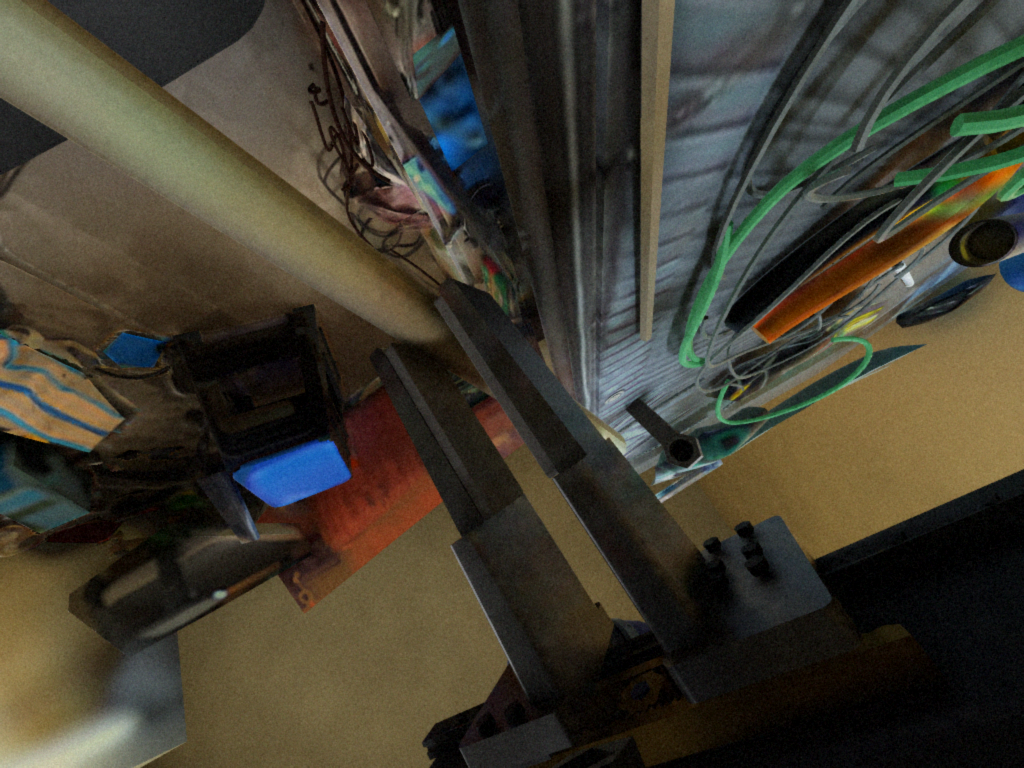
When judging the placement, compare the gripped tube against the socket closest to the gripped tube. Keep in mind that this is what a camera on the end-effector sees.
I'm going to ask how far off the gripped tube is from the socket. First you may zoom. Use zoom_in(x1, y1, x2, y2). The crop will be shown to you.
zoom_in(560, 340, 740, 520)
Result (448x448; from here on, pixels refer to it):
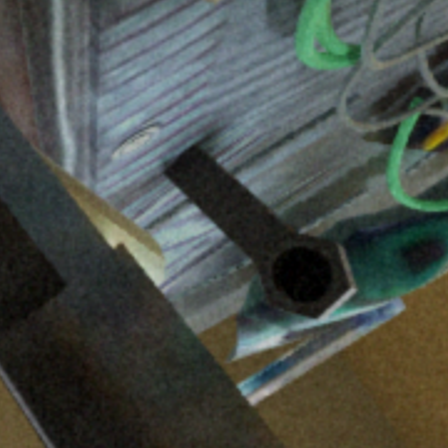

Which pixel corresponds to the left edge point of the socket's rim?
(271, 274)

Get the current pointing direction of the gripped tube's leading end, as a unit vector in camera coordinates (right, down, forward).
[0.63, 0.43, 0.65]

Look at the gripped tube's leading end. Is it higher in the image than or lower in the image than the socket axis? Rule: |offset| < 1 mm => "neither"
Lower

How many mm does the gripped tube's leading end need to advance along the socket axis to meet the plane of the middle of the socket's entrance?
Hard to tell when looking along the axis: about 117 to 149 mm. A side view would help.

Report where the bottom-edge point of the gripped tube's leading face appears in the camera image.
(122, 313)

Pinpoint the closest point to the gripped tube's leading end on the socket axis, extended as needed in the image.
(208, 246)

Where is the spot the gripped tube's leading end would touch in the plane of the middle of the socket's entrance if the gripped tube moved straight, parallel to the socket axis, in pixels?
(251, 288)

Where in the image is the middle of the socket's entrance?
(301, 274)

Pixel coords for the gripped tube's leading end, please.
(126, 271)

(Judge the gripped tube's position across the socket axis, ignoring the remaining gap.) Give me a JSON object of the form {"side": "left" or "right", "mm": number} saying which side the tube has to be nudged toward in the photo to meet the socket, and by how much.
{"side": "right", "mm": 14}

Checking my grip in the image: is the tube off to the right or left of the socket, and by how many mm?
Left, 14 mm

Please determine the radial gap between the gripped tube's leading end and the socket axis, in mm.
14 mm
